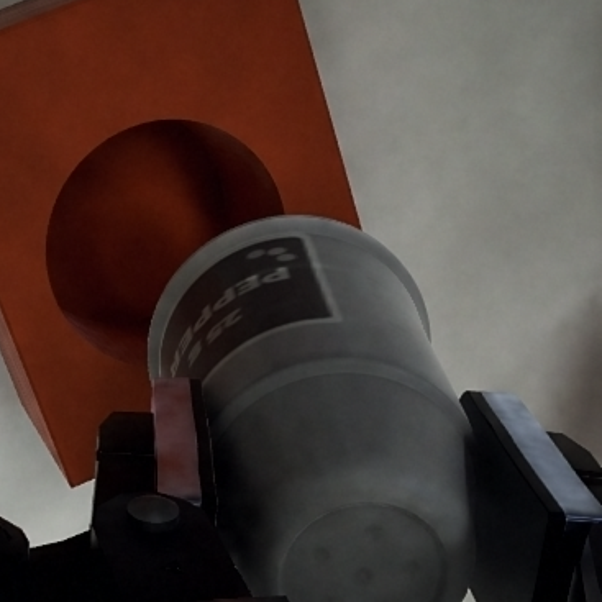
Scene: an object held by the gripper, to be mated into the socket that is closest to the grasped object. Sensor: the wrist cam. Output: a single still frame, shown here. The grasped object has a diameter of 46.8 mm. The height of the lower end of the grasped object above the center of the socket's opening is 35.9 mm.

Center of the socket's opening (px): (168, 246)
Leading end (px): (286, 348)
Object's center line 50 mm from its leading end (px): (333, 487)
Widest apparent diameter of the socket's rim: 253 px
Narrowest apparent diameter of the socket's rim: 234 px
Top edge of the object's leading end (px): (295, 213)
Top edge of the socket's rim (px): (171, 119)
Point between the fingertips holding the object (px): (321, 453)
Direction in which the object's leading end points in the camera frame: [0.04, -0.38, 0.92]
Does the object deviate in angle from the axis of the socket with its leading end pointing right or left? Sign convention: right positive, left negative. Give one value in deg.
+14.8
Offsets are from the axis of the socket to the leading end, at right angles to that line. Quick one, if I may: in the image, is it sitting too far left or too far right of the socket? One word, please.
right
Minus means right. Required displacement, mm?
10.1 mm
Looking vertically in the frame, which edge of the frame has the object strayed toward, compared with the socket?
The bottom edge
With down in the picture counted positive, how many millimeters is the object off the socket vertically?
11.1 mm
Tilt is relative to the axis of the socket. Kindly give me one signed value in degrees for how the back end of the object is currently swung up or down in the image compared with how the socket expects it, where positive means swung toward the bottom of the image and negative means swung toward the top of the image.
+5.8°
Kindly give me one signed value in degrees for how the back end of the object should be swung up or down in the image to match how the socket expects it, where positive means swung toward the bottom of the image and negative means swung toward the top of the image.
-5.8°
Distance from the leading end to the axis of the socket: 15.0 mm
